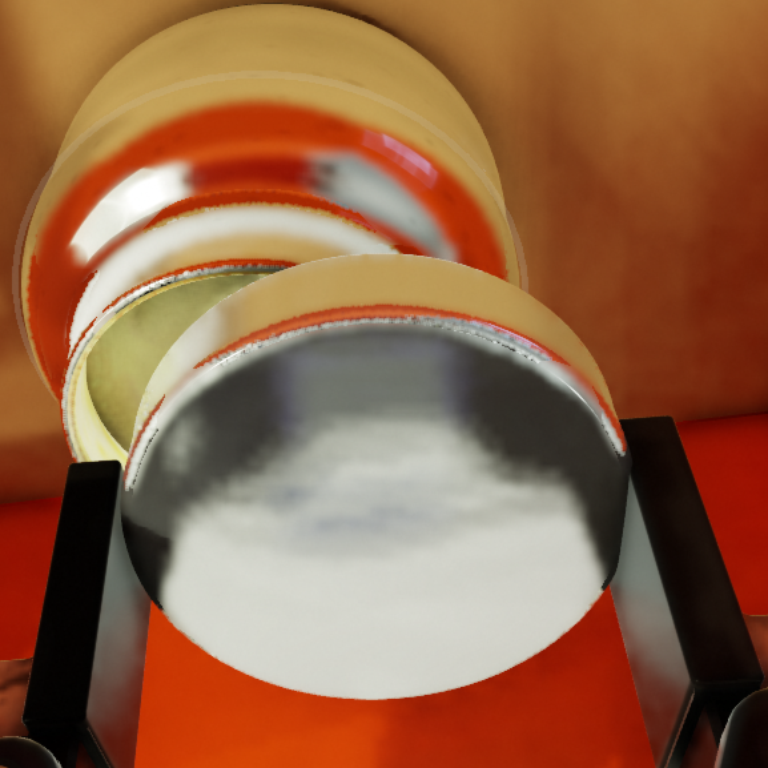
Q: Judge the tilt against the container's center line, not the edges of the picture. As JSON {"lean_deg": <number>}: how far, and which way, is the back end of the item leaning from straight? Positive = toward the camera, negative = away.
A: {"lean_deg": 6}
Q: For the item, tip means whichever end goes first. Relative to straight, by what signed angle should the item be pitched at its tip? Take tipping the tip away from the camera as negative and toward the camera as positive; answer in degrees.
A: +6°
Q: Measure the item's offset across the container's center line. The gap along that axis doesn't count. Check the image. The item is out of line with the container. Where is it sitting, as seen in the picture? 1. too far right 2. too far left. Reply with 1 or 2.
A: 1
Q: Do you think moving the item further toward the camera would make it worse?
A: Yes
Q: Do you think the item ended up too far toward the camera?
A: Yes
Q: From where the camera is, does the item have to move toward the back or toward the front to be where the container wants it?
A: back
